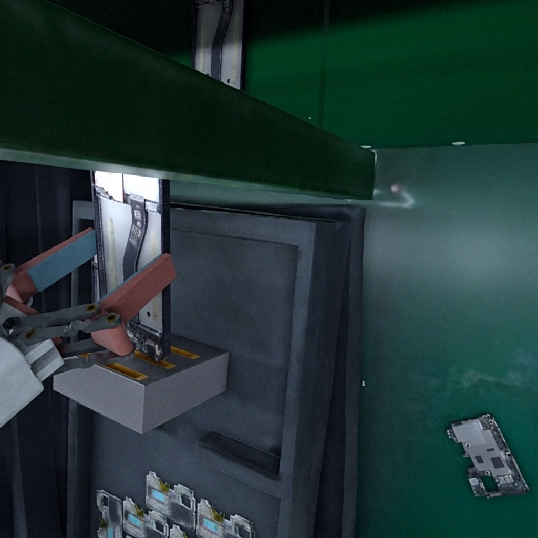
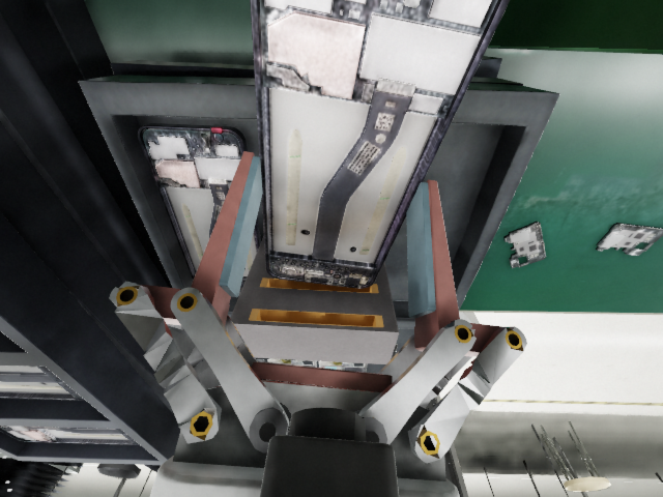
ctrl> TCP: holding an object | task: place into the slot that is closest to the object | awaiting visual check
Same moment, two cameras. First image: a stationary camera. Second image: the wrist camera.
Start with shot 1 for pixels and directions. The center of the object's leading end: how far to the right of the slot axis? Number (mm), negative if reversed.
0.0

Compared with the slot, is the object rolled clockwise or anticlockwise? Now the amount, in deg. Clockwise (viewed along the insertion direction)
0 deg

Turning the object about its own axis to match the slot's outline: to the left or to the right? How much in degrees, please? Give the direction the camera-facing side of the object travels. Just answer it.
0 deg

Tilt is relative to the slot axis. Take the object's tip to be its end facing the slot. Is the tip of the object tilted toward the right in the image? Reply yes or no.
yes

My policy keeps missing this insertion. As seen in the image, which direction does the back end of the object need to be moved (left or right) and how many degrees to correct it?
Right, 4 degrees

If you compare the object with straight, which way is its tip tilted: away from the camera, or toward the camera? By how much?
Away from the camera, 12 degrees

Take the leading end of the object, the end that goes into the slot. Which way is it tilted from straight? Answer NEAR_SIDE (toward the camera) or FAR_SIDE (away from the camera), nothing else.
FAR_SIDE
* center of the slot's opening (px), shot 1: (134, 353)
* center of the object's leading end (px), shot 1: (135, 346)
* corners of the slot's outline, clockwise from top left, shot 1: (100, 343), (109, 340), (171, 364), (163, 367)
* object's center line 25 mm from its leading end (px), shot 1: (134, 320)
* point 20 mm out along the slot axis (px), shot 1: (136, 330)
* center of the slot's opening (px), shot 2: (319, 285)
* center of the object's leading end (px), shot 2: (319, 280)
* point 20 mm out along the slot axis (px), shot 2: (320, 265)
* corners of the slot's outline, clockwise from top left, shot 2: (268, 278), (370, 284), (372, 292), (266, 287)
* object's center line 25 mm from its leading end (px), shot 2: (324, 258)
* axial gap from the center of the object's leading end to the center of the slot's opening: 5.6 mm
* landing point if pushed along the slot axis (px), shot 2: (319, 285)
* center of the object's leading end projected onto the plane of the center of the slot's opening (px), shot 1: (134, 353)

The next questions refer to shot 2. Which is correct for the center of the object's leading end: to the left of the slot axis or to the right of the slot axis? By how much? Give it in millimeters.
0.0 mm
